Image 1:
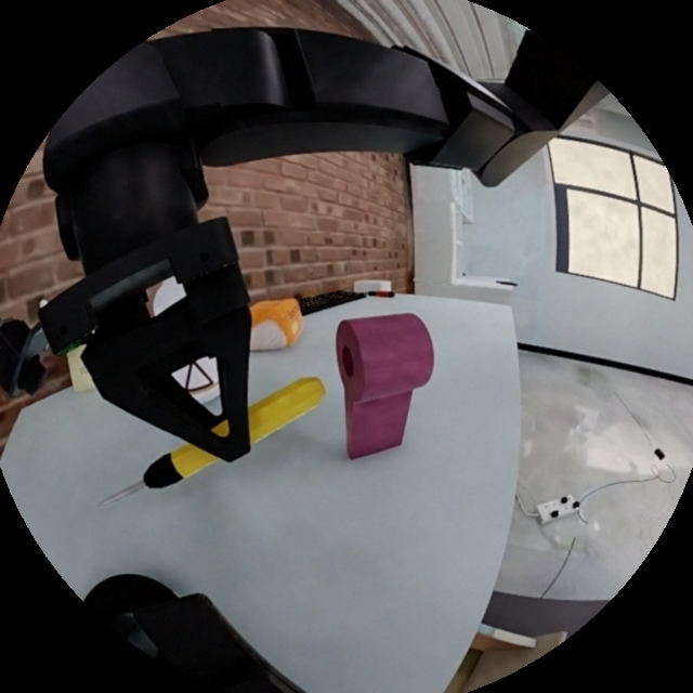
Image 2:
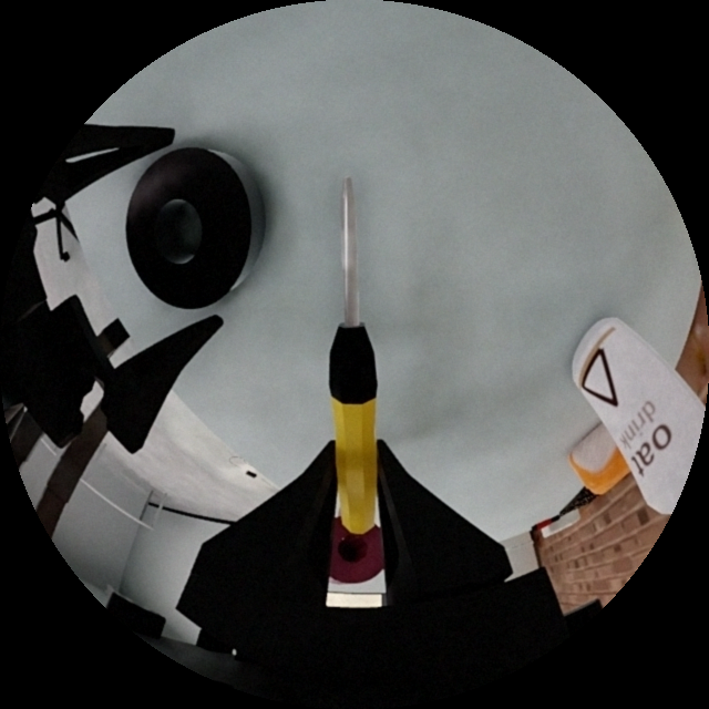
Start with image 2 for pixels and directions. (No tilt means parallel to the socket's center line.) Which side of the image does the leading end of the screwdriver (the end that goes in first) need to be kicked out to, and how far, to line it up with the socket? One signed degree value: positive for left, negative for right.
15°
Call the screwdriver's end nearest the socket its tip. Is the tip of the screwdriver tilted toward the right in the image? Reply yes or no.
yes
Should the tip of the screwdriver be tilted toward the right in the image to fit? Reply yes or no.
no
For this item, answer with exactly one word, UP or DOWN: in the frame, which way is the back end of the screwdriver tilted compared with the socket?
UP
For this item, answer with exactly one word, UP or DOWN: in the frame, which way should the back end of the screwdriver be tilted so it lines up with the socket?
DOWN
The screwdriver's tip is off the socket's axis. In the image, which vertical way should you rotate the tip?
Up
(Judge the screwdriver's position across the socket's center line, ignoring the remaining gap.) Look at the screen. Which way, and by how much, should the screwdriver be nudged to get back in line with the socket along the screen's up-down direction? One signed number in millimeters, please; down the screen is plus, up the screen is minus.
+12.0 mm
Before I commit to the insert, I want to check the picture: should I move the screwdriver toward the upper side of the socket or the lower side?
Move it toward the lower side in the picture.
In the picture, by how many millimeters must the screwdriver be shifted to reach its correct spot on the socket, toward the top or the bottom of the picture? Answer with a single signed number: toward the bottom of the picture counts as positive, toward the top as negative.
+12.0 mm
